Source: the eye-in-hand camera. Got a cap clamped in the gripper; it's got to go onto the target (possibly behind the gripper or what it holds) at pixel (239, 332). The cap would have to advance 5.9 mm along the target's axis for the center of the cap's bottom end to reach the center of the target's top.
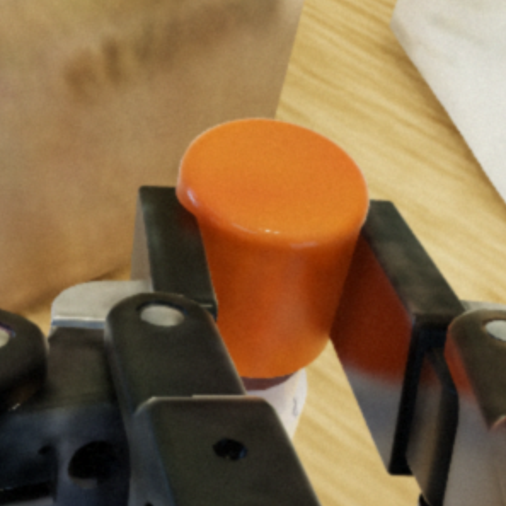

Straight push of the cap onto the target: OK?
Not yet. Tilt the cap's tail end 5° toward the camera, pivoting on its leading end. Then push it straight on.

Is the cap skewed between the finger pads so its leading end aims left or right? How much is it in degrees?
left, 1°
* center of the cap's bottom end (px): (244, 309)
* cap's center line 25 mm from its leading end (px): (273, 188)
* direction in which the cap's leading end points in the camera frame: [-0.06, 0.77, 0.64]
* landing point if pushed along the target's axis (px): (238, 332)
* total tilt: 5°
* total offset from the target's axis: 0 mm
